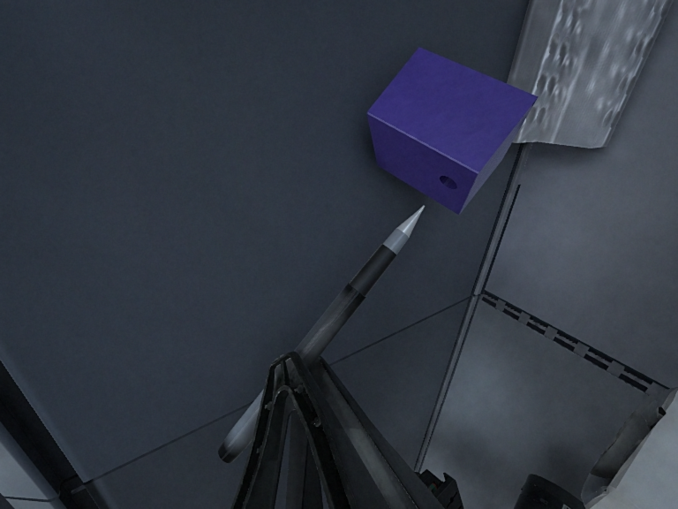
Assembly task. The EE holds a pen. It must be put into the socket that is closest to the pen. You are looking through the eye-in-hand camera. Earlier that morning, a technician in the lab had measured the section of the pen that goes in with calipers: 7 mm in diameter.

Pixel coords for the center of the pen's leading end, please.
[424, 205]
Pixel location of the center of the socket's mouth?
[448, 182]
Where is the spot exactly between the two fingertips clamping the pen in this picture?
[297, 359]
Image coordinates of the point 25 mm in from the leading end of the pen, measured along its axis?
[387, 251]
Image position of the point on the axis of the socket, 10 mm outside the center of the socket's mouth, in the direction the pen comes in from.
[434, 199]
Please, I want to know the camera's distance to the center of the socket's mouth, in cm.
14.2 cm
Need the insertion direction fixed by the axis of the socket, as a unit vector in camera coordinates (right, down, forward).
[0.62, -0.78, 0.03]
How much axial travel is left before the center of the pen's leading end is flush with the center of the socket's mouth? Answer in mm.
17.2 mm
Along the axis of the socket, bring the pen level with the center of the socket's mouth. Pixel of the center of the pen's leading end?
[448, 174]
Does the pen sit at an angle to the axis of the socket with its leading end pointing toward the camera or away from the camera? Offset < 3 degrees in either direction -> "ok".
ok
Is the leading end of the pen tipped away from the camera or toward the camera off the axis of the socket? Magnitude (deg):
2.0 degrees toward
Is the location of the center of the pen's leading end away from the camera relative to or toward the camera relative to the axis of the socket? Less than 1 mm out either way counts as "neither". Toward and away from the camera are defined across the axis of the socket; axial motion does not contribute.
toward
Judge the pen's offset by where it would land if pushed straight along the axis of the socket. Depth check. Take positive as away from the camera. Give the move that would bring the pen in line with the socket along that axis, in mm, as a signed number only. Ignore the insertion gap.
+6.4
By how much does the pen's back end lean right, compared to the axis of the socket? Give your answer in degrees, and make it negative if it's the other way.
-0.4
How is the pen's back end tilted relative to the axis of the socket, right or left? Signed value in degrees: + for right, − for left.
-0.4
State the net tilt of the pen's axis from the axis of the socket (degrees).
2.0
